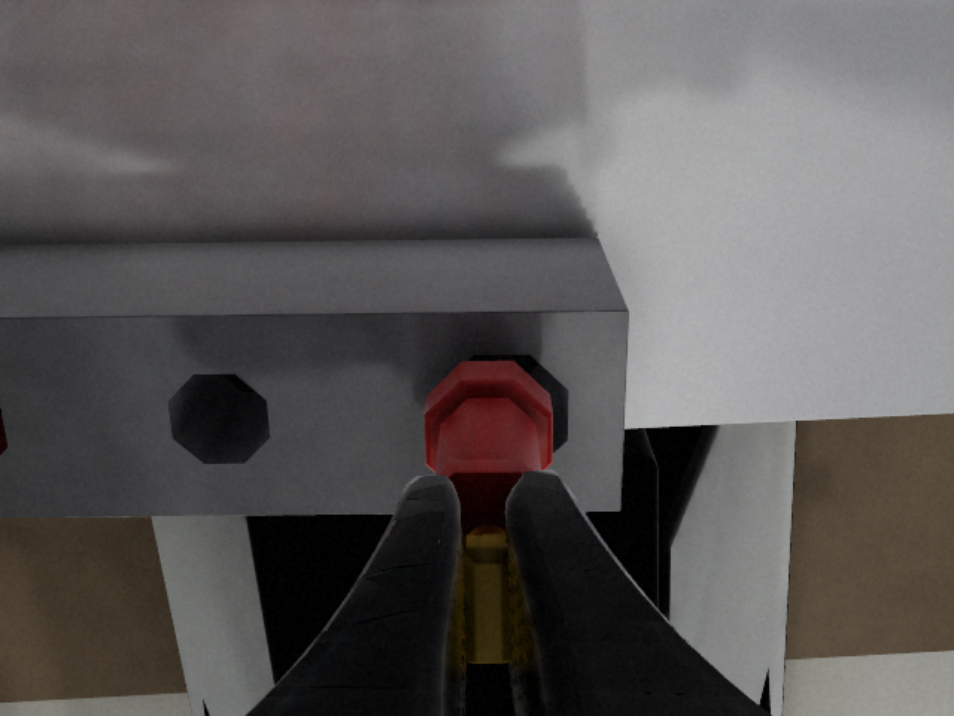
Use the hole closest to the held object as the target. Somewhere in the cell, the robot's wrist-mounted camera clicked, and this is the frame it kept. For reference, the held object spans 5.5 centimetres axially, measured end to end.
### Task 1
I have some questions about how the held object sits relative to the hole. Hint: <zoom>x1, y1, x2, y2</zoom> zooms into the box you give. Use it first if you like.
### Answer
<zoom>180, 100, 770, 690</zoom>
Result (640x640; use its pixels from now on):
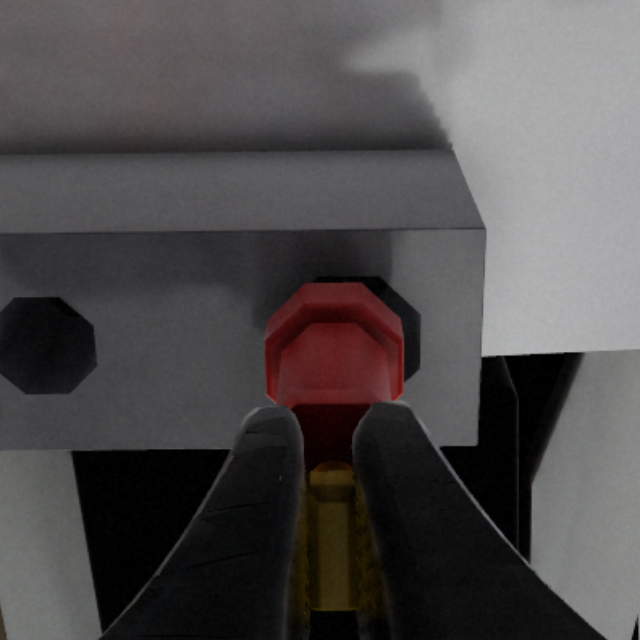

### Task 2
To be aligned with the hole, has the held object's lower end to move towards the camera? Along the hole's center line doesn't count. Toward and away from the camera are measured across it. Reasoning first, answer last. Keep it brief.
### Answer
Leading end at (334, 342), hole at (348, 342)
Gap along the axis ≈ 6.0 mm
Pushed straight in, it lands at (333, 325)
Its miss has a component of 17.6 px towards the camera
Scale that way ≈ 6.11 px/mm
Offset = 17.6 / 6.11 = 2.9 mm
=> No

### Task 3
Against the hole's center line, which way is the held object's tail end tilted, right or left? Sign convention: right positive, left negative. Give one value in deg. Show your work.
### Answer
Leading end at (334, 342)
50 mm back along its center line: (333, 530)
If it were straight, that would be at (338, 545)
The difference has a component of 4.5 px left
At about 9.76 px/mm, that's 4.5 / 9.76 = 0.5 mm
Its tail end leans asin(0.5 / 50) = 1° that way, so its leading end points right
=> -1

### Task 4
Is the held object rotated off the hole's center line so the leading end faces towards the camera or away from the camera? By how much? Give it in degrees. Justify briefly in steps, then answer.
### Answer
Leading end at (334, 342)
50 mm back along its center line: (333, 530)
If it were straight, that would be at (338, 545)
The difference has a component of 15.0 px towards the camera
At about 8.27 px/mm, that's 15.0 / 8.27 = 1.8 mm
Its tail end leans asin(1.8 / 50) = 2° that way, so its leading end points away from the camera
=> 2 degrees away

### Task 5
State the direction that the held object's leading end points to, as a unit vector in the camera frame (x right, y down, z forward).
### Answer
[0.01, -0.33, 0.94]
